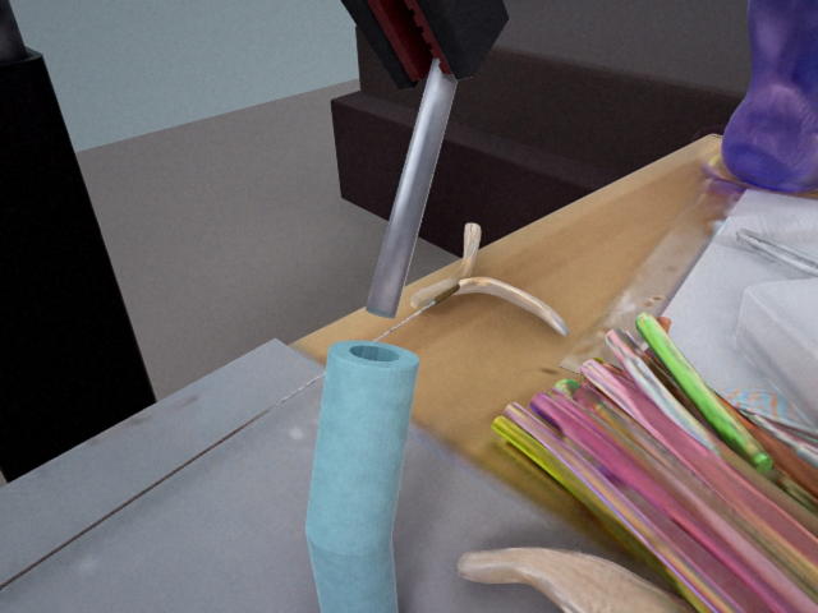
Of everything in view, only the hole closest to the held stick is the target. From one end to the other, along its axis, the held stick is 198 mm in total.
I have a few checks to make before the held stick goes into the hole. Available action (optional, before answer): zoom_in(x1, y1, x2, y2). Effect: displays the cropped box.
zoom_in(290, 180, 500, 390)
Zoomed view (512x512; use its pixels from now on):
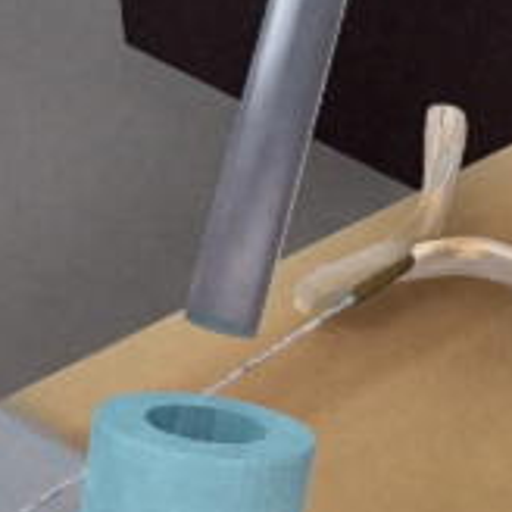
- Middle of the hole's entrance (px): (206, 423)
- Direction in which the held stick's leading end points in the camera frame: [-0.24, 0.95, -0.20]
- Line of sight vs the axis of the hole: 74°
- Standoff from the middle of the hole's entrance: 9.1 mm
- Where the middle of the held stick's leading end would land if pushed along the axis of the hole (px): (206, 424)
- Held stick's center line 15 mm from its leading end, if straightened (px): (244, 161)
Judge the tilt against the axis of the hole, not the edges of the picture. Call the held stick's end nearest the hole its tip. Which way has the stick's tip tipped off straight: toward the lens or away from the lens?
Toward the lens, by 23°.
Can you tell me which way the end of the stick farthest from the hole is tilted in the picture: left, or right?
Right
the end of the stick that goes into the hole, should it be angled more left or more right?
right
